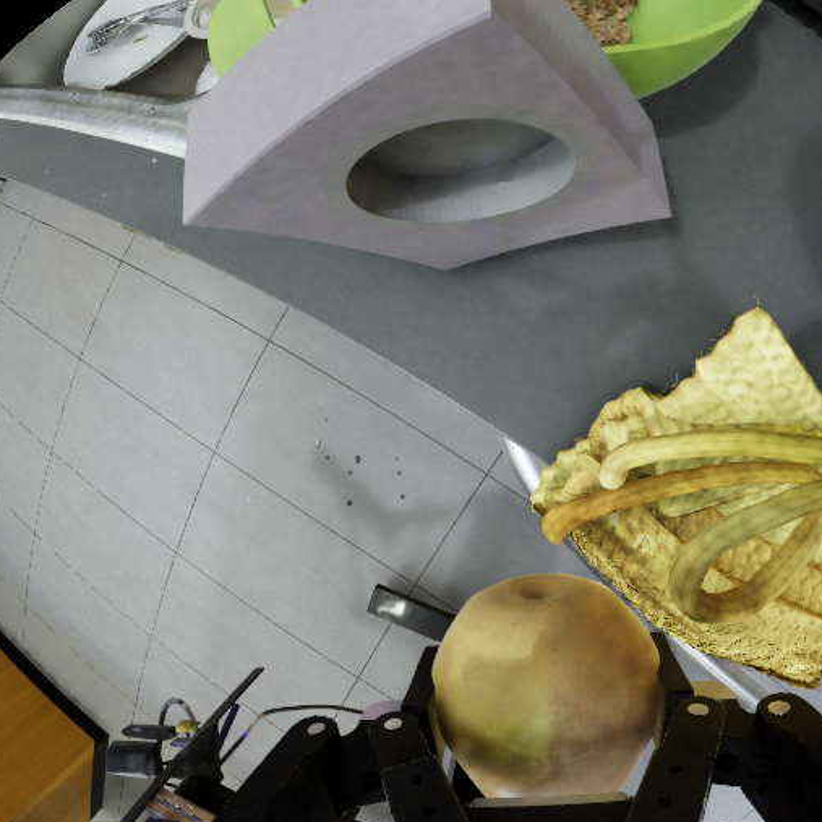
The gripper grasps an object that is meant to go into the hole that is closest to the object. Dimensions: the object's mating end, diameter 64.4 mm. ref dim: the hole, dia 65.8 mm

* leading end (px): (536, 587)
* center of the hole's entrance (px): (461, 178)
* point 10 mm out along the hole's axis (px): (464, 207)
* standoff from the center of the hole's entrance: 119.5 mm
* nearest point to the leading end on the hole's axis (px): (508, 575)
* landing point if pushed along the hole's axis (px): (485, 154)
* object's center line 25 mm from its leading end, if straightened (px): (544, 670)
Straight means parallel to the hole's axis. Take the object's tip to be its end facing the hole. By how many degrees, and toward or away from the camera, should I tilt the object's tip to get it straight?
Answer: 1.6 degrees, away from the camera.
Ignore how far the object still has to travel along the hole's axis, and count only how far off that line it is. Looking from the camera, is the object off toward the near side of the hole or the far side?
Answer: Near side
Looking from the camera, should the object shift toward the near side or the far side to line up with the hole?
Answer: Far side
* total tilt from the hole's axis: 1.6°
